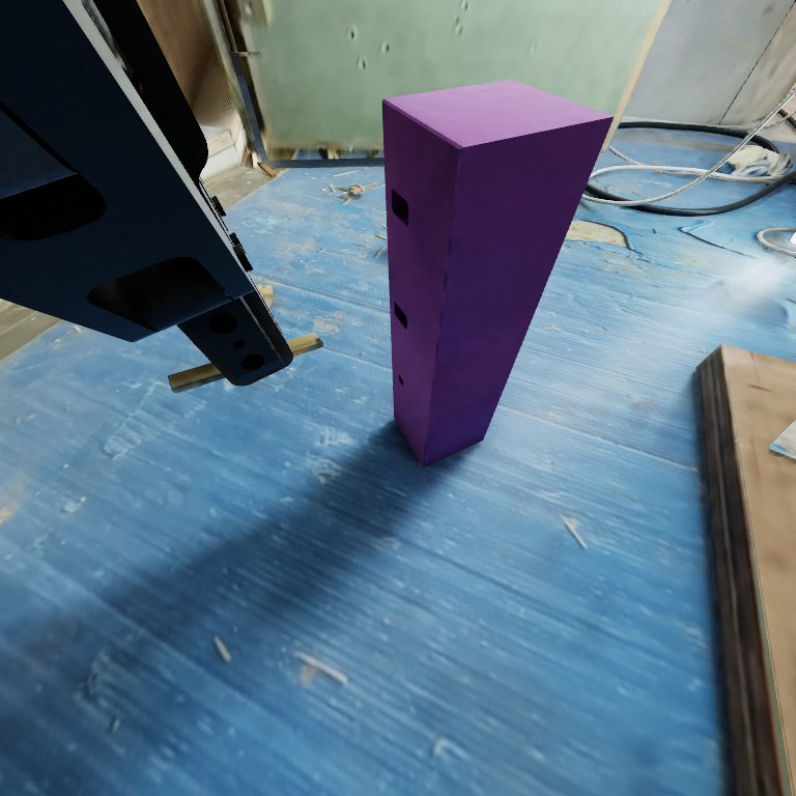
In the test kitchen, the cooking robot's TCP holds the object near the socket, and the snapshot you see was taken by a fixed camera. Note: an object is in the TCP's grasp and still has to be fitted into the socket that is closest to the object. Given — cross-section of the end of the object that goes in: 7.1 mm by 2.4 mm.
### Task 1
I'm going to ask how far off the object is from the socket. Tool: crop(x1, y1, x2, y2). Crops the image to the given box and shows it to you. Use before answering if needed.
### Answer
crop(260, 230, 440, 410)
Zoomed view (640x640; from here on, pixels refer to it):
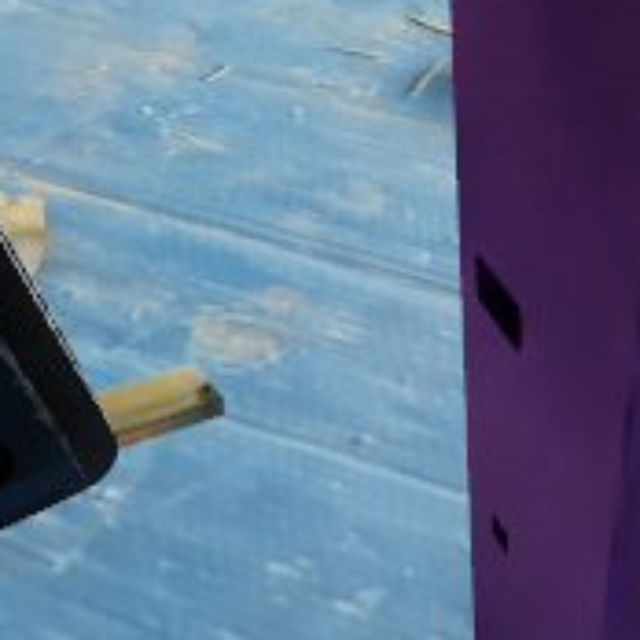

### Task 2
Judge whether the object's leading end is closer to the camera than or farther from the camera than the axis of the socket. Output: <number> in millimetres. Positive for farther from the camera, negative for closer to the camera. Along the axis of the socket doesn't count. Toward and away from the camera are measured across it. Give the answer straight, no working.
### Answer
2
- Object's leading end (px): [215, 387]
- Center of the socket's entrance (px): [498, 303]
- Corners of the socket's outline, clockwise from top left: [475, 249], [521, 310], [520, 357], [476, 296]
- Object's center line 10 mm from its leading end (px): [124, 414]
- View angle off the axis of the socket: 70 degrees
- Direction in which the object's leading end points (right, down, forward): [0.87, -0.35, 0.34]
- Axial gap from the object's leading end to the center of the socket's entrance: 33 mm
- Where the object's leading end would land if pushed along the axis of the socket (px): [488, 296]
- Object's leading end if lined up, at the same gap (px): [221, 395]
